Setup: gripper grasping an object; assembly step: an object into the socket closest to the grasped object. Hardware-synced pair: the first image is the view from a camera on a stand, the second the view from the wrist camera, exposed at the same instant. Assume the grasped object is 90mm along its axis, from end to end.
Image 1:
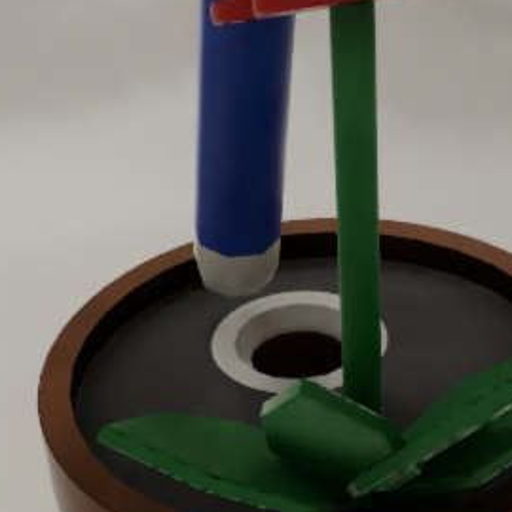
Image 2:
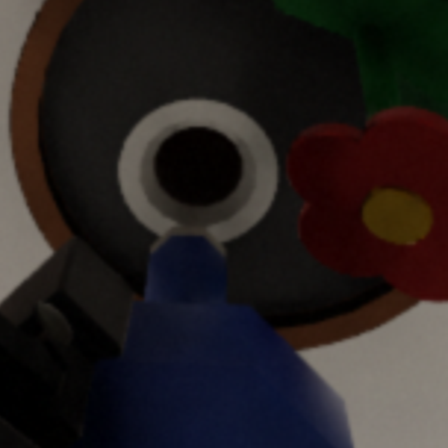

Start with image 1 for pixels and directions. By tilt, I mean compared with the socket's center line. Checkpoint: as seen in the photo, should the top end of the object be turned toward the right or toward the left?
left

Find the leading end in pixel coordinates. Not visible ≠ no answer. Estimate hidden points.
(235, 276)

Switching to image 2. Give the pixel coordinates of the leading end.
(188, 255)

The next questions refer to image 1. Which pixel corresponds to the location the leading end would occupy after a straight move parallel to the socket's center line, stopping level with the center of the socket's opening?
(238, 316)

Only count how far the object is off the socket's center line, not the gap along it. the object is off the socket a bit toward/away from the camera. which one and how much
away, 6.3 mm

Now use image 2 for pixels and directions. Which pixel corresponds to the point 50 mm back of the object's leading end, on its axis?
(180, 394)

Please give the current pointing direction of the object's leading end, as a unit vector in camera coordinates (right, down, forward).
[0.13, -0.23, 0.97]

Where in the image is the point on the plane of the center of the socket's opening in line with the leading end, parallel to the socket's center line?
(189, 236)

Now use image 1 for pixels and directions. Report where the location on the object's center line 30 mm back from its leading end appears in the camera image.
(244, 66)

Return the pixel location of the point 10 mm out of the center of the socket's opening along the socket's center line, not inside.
(295, 272)

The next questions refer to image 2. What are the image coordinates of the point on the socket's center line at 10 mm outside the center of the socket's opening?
(195, 202)

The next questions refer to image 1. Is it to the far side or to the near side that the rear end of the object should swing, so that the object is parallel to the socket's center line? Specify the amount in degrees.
far side, 6 degrees

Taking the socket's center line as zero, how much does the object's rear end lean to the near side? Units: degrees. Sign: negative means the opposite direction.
6

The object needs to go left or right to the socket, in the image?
Right

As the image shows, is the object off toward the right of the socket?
No

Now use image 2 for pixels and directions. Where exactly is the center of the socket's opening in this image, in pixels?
(197, 173)

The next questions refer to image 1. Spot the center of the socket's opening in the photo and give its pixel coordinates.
(298, 340)

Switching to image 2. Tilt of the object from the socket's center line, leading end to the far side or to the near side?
far side

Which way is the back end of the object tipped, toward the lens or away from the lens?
Toward the lens
